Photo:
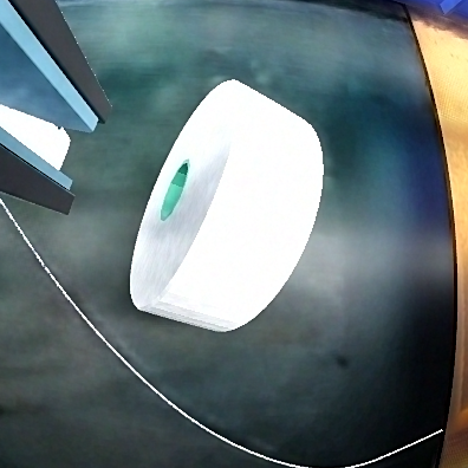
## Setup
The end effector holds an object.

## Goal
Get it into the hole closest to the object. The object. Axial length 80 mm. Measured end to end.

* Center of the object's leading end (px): (62, 156)
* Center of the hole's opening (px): (174, 189)
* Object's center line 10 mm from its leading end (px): (22, 141)
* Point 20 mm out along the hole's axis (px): (95, 157)
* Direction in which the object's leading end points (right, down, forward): [0.88, 0.33, 0.35]
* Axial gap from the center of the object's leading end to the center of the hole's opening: 27 mm
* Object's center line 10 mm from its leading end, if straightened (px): (22, 141)
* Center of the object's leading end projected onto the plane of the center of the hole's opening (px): (171, 200)
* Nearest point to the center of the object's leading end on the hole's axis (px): (68, 146)
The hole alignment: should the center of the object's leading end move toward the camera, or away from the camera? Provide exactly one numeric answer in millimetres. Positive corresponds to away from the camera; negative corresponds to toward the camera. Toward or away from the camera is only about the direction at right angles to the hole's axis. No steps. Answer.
2
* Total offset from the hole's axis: 3 mm
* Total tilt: 1 deg
